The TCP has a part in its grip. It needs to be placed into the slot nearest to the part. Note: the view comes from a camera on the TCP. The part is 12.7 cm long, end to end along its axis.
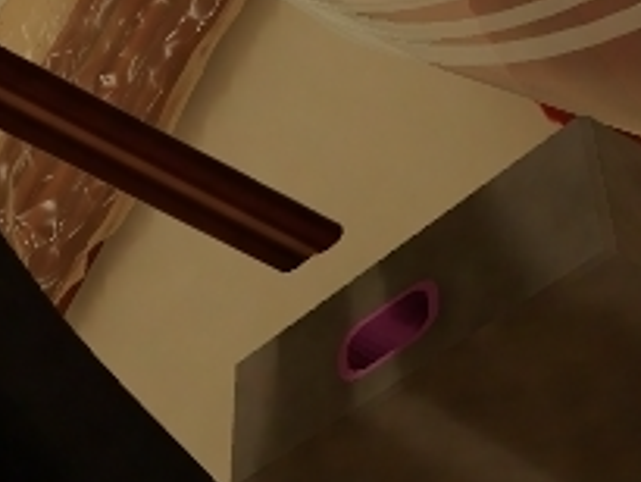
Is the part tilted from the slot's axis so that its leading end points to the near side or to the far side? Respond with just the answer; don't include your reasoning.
far side
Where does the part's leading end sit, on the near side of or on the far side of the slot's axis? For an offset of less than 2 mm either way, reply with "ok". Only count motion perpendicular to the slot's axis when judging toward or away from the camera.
far side
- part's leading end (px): (310, 248)
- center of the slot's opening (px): (386, 330)
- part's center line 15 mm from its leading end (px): (139, 160)
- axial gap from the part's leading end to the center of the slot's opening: 3.7 mm
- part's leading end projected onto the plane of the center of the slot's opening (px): (355, 273)
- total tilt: 11°
